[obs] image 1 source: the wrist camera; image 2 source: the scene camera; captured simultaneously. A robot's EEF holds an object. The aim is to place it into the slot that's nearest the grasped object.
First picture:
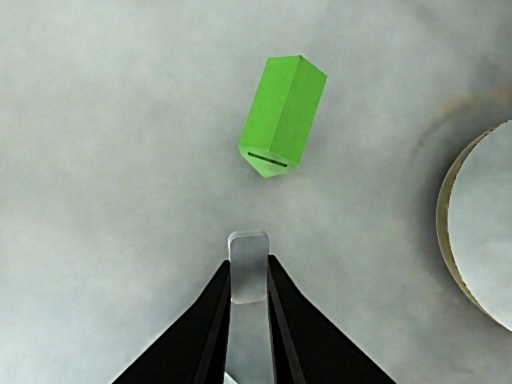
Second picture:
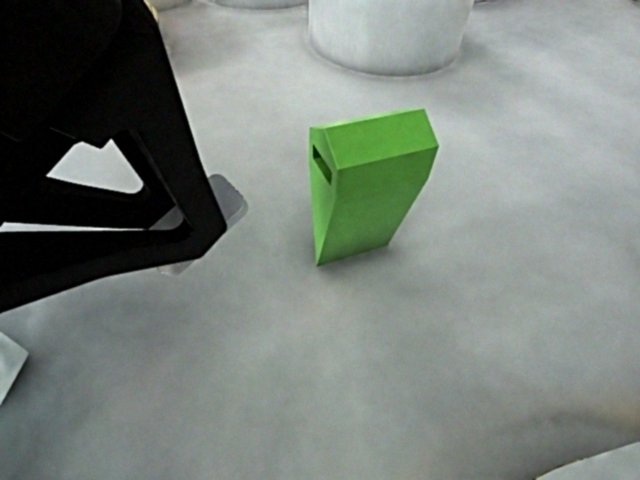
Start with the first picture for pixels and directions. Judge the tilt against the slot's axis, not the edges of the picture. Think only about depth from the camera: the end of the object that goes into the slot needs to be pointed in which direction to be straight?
Away from the camera
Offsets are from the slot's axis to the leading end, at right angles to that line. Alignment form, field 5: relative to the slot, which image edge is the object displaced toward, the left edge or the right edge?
Right edge
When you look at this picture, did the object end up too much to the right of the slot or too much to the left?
right
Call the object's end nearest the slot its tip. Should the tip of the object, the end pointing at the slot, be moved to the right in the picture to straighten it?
Yes
